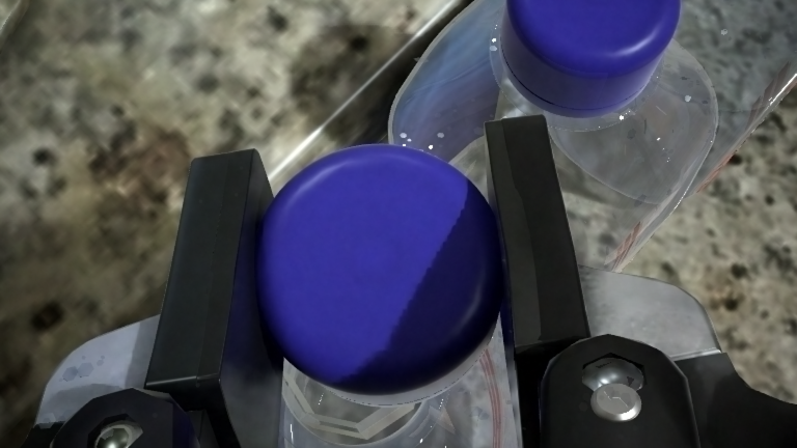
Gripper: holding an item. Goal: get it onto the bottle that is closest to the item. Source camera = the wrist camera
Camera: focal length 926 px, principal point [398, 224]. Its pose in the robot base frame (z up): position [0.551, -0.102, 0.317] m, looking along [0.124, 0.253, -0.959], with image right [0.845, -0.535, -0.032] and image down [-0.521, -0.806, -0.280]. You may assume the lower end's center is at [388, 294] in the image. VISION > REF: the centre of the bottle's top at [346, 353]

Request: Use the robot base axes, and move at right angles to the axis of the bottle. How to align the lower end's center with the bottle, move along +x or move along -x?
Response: -x
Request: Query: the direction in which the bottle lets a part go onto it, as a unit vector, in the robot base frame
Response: [0.00, 0.00, -1.00]
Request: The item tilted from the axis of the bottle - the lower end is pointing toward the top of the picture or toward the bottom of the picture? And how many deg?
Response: 1 degree up
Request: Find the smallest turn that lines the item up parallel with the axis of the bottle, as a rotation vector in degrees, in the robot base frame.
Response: [0, 2, 0]
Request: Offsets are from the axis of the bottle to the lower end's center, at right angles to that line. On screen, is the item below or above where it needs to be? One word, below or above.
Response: above
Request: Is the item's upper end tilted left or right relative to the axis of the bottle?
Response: Left
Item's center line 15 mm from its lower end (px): [378, 269]
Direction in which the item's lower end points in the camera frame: [0.06, 0.27, 0.96]
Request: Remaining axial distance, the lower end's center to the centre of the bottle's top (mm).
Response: Can't tell exactly from nearly end-on: about 17 to 32 mm. A side view would settle it.
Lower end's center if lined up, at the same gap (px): [332, 330]
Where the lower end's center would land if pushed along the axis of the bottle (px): [393, 322]
